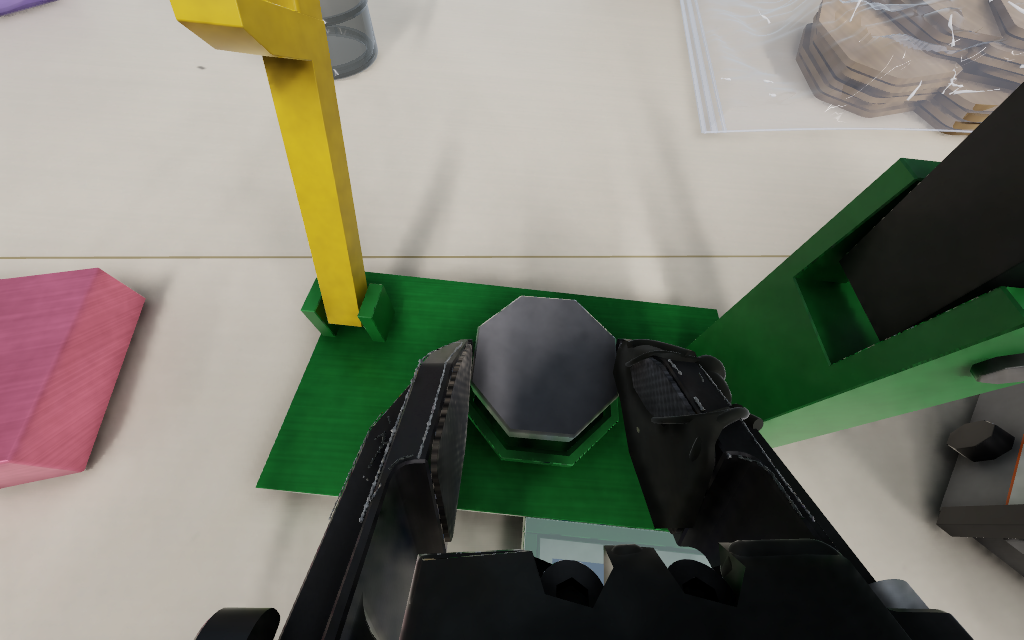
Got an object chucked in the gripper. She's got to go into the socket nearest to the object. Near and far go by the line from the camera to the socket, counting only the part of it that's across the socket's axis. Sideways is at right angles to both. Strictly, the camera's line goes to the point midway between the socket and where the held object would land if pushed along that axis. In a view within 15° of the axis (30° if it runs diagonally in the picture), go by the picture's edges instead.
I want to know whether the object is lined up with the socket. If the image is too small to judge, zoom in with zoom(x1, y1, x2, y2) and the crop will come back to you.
zoom(420, 280, 700, 560)
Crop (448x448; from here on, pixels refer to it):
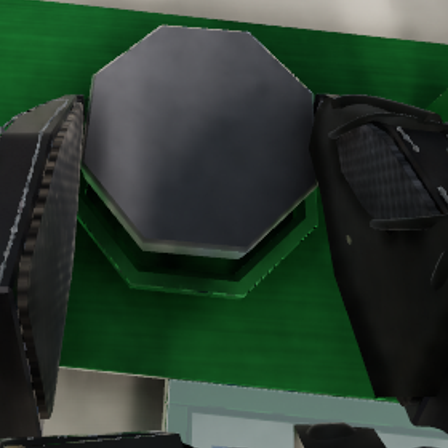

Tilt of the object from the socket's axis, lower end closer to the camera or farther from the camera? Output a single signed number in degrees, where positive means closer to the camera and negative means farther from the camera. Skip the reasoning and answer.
-5

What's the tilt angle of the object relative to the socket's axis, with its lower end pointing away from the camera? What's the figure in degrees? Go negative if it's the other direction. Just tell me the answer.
+5

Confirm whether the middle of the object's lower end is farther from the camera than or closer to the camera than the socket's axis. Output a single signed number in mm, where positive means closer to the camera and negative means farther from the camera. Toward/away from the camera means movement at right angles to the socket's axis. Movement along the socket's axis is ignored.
-0.4

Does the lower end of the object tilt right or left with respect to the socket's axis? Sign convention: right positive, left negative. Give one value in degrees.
+1

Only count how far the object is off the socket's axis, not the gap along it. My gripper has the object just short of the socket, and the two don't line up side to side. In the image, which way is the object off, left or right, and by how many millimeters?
Left, 0.7 mm

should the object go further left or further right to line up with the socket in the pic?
further right

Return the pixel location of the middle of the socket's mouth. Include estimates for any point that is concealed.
[193, 160]

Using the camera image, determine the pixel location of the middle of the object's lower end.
[195, 145]

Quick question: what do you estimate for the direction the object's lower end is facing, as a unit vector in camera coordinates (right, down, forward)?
[-0.01, 0.43, 0.90]

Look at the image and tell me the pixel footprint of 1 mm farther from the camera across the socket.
4.2

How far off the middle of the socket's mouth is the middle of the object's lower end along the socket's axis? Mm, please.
7.4 mm

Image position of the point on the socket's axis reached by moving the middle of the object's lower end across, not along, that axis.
[197, 148]

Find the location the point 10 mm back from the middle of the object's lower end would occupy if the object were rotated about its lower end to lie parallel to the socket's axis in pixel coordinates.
[202, 125]
